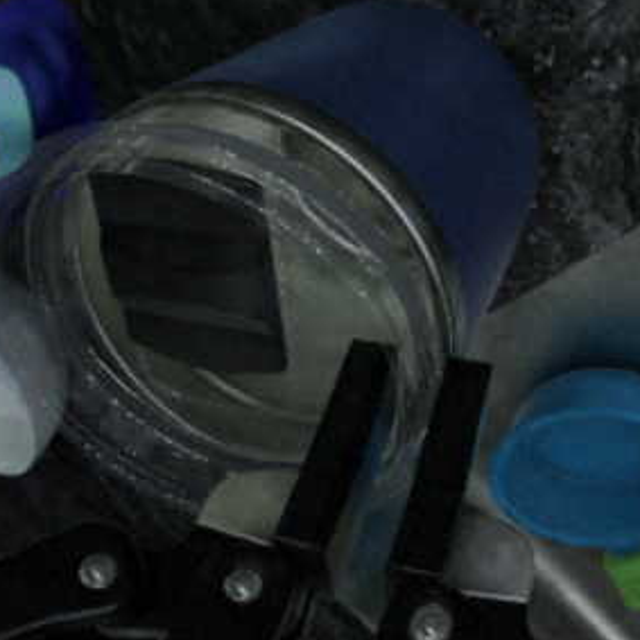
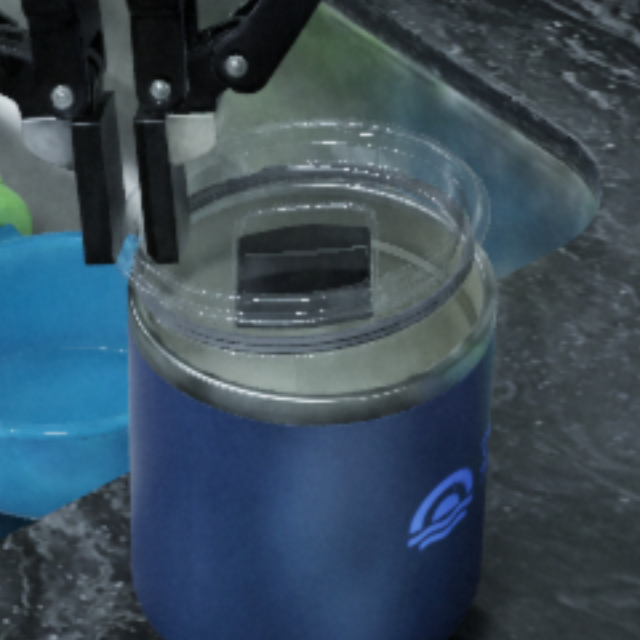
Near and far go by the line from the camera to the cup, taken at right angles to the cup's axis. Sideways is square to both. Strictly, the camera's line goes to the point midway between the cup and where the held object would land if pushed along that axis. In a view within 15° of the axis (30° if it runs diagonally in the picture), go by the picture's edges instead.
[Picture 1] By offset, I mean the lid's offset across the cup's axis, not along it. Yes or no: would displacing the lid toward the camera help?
No
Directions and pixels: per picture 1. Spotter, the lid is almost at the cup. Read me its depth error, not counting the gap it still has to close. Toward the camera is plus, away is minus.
+4 mm
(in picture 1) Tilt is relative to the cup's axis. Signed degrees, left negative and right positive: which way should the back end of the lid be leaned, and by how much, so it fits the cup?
-8°
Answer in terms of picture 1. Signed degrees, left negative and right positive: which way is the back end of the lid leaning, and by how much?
+8°
